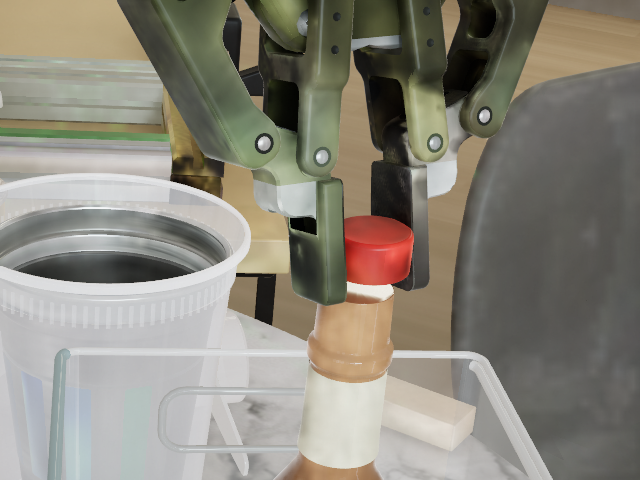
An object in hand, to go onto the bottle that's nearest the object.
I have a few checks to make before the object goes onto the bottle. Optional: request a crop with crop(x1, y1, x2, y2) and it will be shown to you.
crop(310, 190, 500, 380)
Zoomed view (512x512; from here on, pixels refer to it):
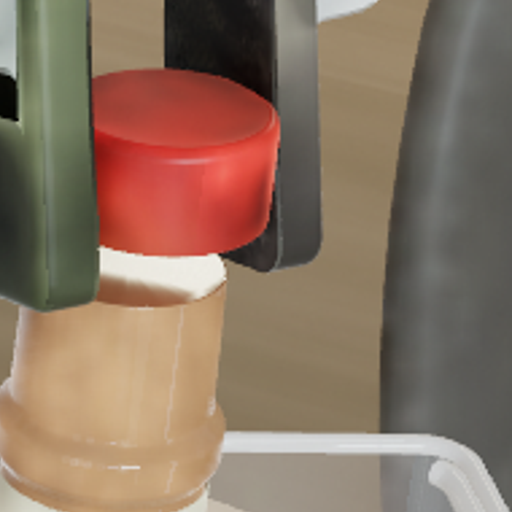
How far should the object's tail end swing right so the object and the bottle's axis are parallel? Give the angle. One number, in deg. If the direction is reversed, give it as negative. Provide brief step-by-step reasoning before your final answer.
Leading end at [158, 210]
10 mm back along its center line: [163, 127]
If it were straight, that would be at [168, 127]
The difference has a component of 4.4 px left
At about 9.16 px/mm, that's 4.4 / 9.16 = 0.5 mm
Its tail end leans asin(0.5 / 10) = 3° that way, so its leading end points right
Answer: 3
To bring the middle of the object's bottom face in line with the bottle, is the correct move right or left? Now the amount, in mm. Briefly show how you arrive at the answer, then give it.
Leading end at [158, 210], bottle at [126, 262]
Gap along the axis ≈ 6.4 mm
Pushed straight on, it lands at [152, 263]
Its miss has a component of 26.1 px right
Scale that way ≈ 9.02 px/mm
Offset = 26.1 / 9.02 = 2.9 mm
Answer: 2.9 mm left
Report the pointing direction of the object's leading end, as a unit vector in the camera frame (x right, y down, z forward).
[-0.04, 0.92, 0.38]
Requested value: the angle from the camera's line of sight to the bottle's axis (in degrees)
65
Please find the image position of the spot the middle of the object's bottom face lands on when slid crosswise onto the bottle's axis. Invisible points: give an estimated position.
[132, 209]
